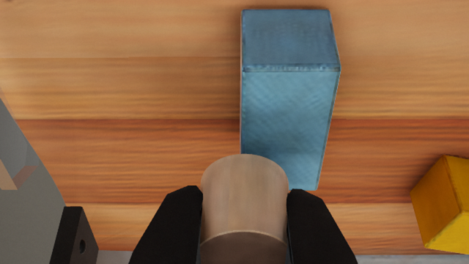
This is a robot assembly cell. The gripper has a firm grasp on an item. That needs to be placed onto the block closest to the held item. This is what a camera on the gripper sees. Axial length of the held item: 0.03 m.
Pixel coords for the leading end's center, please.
[244, 183]
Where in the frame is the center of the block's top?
[284, 138]
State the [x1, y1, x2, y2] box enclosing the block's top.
[240, 67, 342, 192]
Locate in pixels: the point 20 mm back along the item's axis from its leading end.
[243, 232]
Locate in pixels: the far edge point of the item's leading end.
[246, 211]
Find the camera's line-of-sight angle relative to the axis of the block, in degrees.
49
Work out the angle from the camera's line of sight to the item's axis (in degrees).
48
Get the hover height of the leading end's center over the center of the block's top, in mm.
9
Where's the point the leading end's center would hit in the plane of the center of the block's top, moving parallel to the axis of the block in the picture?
[244, 162]
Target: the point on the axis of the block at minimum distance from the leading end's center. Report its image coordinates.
[286, 160]
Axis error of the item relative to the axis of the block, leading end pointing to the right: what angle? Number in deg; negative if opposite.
1
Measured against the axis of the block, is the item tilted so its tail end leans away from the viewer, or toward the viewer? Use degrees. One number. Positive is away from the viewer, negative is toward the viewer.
-6
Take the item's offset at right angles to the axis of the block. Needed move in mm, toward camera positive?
11 mm
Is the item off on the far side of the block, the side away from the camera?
Yes
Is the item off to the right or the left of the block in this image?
The left
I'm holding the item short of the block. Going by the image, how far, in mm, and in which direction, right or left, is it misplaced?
14 mm, left
